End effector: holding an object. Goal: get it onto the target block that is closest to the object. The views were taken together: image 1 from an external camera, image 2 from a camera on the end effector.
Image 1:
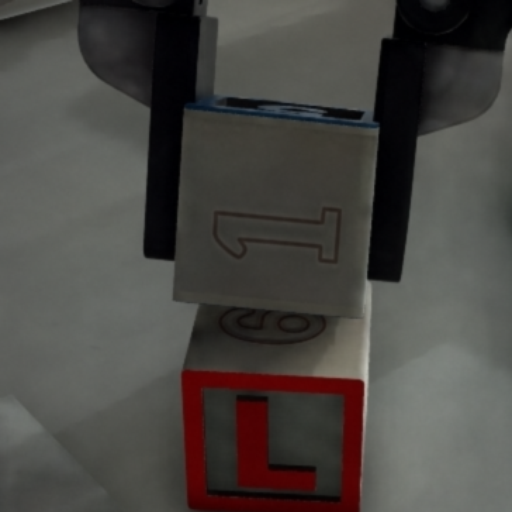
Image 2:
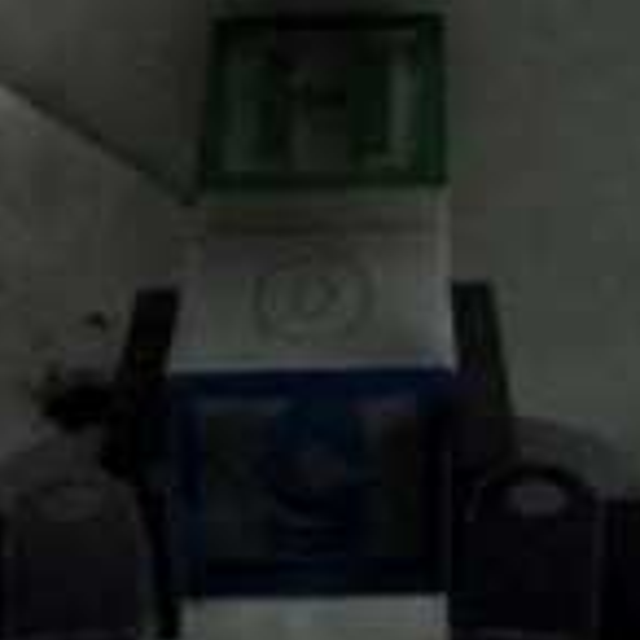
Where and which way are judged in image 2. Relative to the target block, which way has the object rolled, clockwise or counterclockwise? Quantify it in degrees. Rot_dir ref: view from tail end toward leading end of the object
1° clockwise
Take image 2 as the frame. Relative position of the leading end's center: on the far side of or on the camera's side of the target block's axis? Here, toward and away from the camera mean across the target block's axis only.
far side
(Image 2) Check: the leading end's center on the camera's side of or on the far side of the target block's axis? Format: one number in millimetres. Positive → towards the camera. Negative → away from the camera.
-3
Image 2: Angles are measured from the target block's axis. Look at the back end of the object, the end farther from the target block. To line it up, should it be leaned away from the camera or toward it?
Away
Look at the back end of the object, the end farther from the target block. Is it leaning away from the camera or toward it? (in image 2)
Toward it
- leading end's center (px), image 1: (275, 292)
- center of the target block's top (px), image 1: (281, 322)
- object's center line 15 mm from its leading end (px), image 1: (283, 200)
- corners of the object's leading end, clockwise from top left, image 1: (198, 268), (368, 284), (362, 319), (170, 301)
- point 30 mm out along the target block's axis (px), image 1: (281, 161)
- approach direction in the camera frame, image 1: [-0.07, 0.83, 0.56]
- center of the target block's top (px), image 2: (327, 275)
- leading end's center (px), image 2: (320, 345)
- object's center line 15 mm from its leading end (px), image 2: (318, 416)
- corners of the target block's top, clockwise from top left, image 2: (191, 193), (449, 190), (448, 349), (220, 349)
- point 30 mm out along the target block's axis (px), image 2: (316, 488)
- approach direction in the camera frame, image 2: [0.08, -0.81, 0.59]
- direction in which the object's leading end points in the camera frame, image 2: [0.08, -0.53, 0.85]
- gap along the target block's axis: 8 mm
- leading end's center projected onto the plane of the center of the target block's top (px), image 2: (323, 292)
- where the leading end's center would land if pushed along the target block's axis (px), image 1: (275, 333)
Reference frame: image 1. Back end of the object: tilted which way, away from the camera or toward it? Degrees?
Away from the camera, 22°
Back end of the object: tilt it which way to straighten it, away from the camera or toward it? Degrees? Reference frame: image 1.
Toward the camera, 22°
